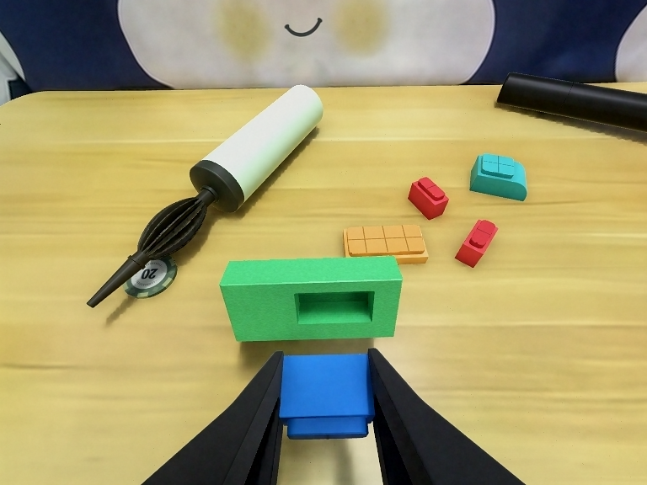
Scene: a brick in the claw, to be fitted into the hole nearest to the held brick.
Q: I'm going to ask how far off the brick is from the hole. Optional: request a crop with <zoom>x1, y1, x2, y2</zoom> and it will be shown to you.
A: <zoom>200, 265, 420, 485</zoom>
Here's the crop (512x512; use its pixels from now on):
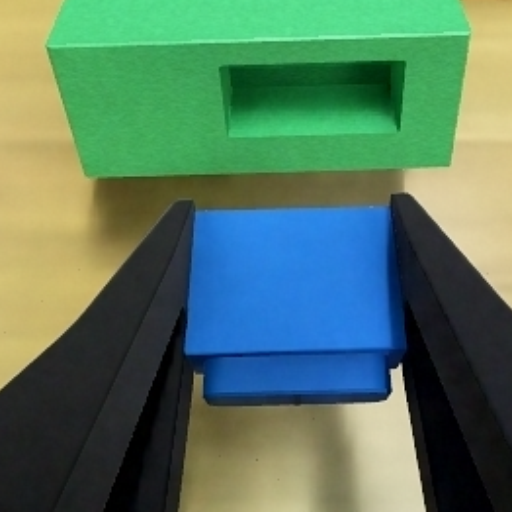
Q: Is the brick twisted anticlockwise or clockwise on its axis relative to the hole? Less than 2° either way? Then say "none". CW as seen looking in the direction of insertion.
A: none
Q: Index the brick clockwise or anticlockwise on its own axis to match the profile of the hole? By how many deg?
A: Anticlockwise, 1°
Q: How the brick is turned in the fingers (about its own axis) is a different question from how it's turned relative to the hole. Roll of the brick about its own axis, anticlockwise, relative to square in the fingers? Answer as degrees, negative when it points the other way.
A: -1
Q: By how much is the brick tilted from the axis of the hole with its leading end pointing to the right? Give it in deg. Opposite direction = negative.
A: 0
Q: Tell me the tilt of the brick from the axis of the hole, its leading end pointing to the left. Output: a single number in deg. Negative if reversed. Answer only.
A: 0
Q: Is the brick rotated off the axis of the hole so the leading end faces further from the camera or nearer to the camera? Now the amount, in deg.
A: Nearer, 16°
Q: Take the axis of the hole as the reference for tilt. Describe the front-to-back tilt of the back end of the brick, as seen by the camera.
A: Leaning away from the camera
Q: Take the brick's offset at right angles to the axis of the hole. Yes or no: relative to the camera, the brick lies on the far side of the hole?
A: No
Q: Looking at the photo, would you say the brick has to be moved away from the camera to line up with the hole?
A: Yes
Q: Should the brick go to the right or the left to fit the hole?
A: It should go to the right.
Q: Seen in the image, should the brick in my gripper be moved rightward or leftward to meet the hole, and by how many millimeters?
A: Rightward, 4.5 mm
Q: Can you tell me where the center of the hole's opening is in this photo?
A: [312, 100]
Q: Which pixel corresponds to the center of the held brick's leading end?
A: [293, 225]
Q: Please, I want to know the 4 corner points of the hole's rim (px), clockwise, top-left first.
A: [218, 65], [406, 59], [399, 132], [227, 137]
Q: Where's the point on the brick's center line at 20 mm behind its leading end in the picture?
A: [296, 368]
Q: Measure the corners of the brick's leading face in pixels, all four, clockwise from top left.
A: [191, 210], [394, 205], [384, 239], [201, 243]
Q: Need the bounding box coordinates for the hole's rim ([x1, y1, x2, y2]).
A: [218, 59, 406, 137]
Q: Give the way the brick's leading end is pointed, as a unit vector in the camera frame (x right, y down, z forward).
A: [-0.02, -0.75, 0.66]
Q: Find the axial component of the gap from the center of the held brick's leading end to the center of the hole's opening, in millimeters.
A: 29.2 mm
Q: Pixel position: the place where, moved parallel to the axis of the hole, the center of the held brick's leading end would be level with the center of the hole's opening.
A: [290, 94]
